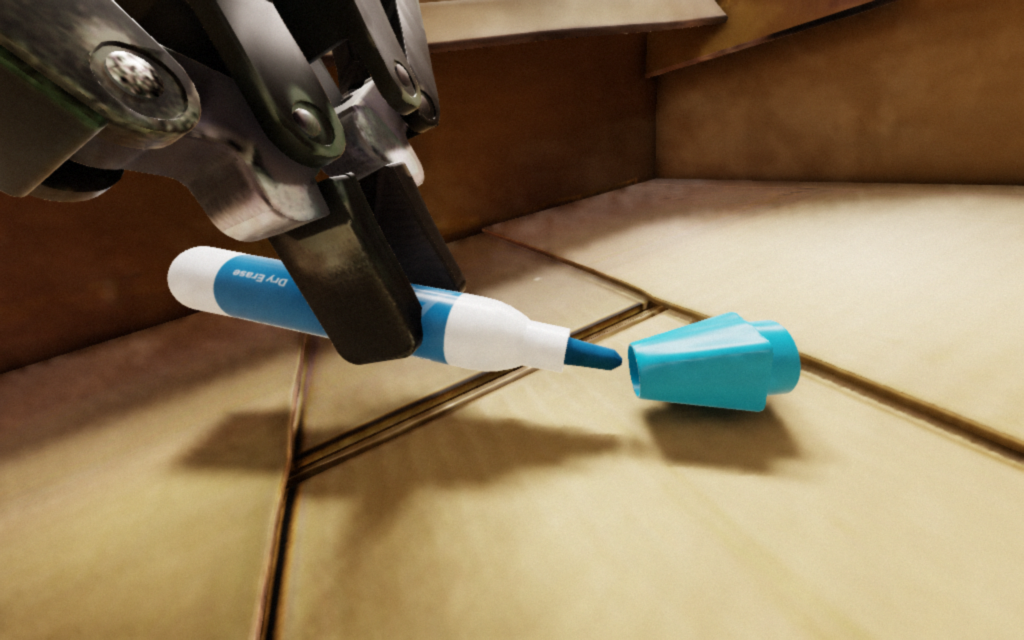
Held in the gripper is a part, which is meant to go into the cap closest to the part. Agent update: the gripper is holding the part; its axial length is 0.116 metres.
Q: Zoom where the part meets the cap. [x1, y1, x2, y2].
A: [460, 280, 680, 500]
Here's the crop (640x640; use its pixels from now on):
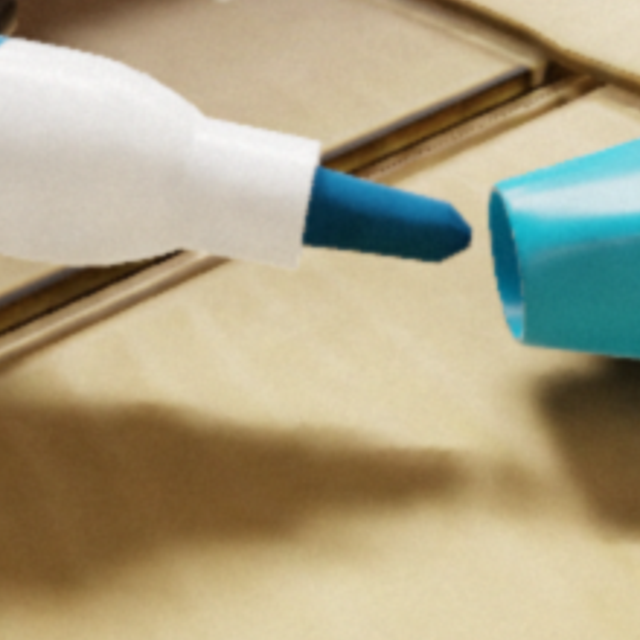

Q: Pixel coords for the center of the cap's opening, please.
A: (505, 263)

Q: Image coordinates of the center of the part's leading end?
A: (470, 238)

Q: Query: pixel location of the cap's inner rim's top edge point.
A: (493, 190)

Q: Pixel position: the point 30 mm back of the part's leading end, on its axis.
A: (86, 161)

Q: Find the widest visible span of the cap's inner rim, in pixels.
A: 148 px

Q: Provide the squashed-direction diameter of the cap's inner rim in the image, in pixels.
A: 24 px

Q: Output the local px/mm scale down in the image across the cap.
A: 13.5

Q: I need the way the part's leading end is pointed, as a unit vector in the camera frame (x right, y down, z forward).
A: [0.96, 0.18, -0.21]

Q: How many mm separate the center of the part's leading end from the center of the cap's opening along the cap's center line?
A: 2 mm

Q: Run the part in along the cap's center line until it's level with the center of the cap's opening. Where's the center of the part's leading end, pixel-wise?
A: (505, 234)

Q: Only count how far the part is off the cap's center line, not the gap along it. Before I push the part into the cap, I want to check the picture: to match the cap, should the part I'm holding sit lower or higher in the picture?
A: lower

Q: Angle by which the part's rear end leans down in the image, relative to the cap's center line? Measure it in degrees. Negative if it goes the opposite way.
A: -18

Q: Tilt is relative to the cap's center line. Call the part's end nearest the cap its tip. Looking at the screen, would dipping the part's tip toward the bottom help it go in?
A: No

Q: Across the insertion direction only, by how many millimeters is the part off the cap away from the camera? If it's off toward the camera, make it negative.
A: -2 mm
